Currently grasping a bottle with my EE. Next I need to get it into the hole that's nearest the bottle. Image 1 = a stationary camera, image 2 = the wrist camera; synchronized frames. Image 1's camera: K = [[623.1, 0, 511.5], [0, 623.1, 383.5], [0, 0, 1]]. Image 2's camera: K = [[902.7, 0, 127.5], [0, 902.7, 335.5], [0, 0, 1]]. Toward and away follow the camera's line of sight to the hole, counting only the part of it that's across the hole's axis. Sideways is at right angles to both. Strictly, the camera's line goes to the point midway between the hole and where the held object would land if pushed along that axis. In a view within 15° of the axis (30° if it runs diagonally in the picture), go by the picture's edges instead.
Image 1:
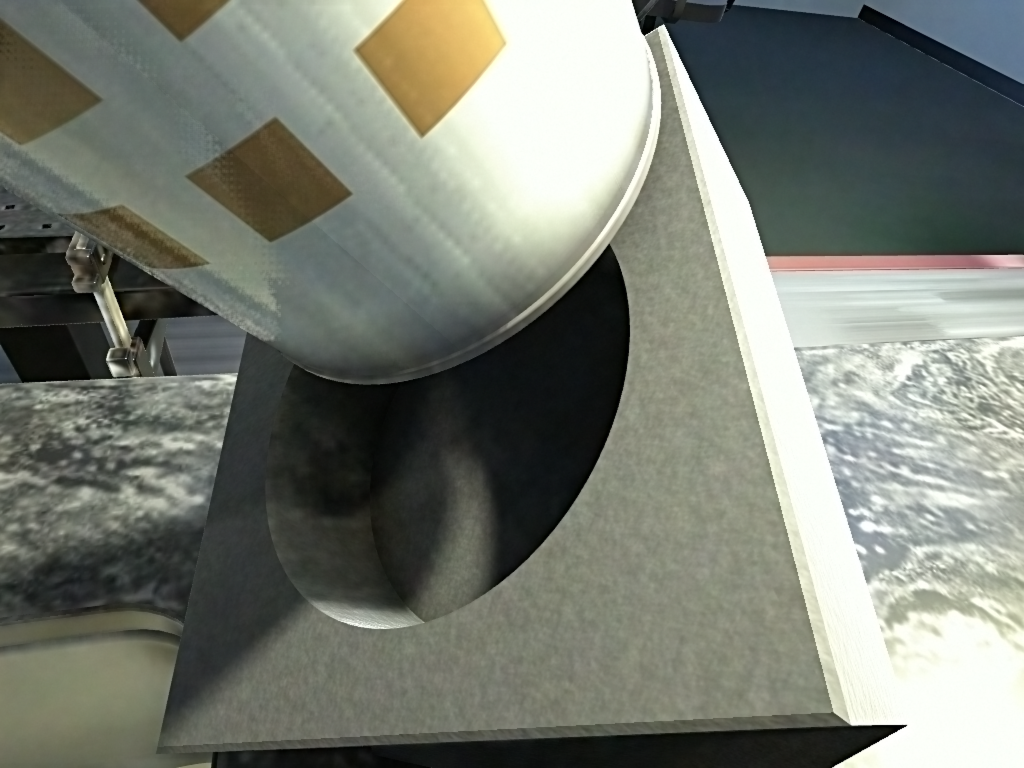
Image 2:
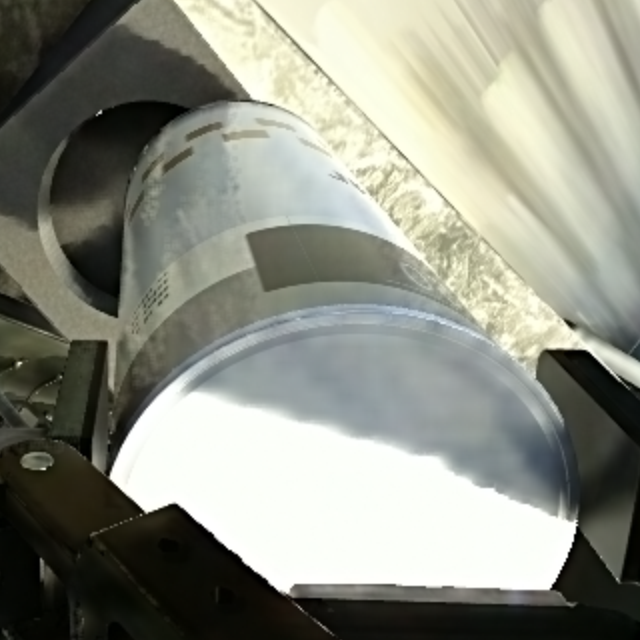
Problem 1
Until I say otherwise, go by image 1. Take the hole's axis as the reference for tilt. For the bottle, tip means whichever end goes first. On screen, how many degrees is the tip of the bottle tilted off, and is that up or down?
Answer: 4.7°, down
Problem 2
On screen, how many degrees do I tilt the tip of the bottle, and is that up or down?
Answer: 4.7°, up
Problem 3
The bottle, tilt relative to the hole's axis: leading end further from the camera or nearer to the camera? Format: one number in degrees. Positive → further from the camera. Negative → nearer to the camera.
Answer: +7.7
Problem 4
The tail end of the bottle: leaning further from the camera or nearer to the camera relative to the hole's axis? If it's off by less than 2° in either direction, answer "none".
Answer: nearer
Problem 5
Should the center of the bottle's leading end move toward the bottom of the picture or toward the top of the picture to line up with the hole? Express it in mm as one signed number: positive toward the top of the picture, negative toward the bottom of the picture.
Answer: -29.2
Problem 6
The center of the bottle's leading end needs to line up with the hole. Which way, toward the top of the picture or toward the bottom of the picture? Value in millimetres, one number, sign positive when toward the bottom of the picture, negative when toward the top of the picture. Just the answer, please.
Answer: +29.2
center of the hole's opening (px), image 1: [416, 382]
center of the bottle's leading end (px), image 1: [430, 172]
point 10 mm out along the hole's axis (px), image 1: [375, 358]
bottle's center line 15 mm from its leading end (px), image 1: [373, 102]
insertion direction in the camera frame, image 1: [0.56, 0.39, 0.73]
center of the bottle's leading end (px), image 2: [234, 211]
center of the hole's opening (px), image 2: [147, 215]
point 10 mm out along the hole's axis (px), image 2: [145, 219]
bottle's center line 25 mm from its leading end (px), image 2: [241, 234]
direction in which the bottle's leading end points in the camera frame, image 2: [0.01, -0.41, 0.91]
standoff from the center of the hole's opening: 16.9 mm
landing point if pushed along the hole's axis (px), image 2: [232, 204]
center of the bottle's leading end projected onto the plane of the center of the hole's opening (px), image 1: [491, 232]
